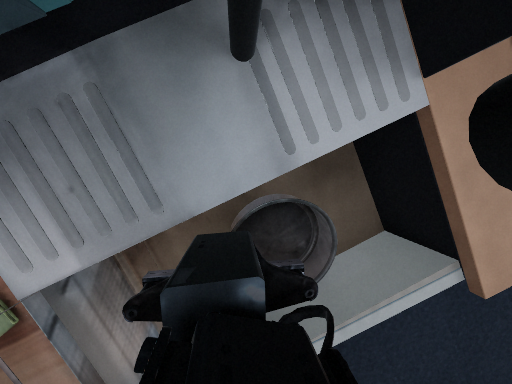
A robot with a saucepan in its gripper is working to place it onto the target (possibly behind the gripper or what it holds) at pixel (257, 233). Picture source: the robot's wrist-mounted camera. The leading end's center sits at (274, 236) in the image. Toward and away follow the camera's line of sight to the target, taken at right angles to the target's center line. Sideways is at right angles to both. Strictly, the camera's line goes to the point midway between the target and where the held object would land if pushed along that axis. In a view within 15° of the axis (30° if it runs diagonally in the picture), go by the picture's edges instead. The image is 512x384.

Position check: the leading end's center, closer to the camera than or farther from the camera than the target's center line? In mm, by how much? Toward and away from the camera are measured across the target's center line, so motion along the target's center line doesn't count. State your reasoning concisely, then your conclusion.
Leading end at (274, 236), target at (257, 233)
Gap along the axis ≈ 60.9 mm
Pushed straight on, it lands at (265, 220)
Its miss has a component of 9.0 px closer to the camera
Scale that way ≈ 0.74 px/mm
Offset = 9.0 / 0.74 = 12.2 mm
So: Closer, 12.2 mm

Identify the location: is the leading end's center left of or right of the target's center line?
Right

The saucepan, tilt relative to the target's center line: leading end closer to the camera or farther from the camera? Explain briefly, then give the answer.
If it were straight, the saucepan would be seen about 23° from end-on
It's seen about 34° from end-on
Its tail end leans 34 - 23 = 11° farther from the camera, so its leading end points closer to the camera
So: Closer
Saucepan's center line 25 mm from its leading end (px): (281, 250)
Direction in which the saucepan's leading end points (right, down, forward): [-0.17, -0.29, 0.94]
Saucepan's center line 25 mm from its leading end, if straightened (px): (280, 246)
